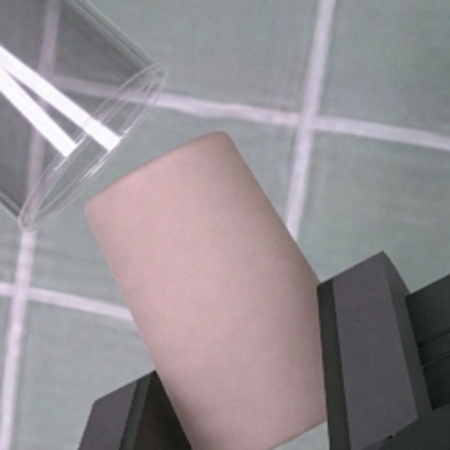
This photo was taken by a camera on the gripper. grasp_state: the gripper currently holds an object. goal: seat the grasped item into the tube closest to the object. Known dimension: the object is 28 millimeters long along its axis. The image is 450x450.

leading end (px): (153, 167)
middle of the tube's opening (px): (99, 153)
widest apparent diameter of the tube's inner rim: 188 px
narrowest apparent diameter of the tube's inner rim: 27 px
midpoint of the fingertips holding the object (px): (290, 438)
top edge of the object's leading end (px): (225, 128)
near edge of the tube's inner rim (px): (87, 144)
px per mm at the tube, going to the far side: 1.6
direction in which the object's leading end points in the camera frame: [-0.47, -0.88, -0.01]
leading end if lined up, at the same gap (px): (132, 183)
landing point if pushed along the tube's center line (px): (120, 139)
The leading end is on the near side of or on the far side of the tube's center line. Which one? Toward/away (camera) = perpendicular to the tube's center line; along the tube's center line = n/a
far side
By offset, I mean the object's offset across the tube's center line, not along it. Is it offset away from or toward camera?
Away
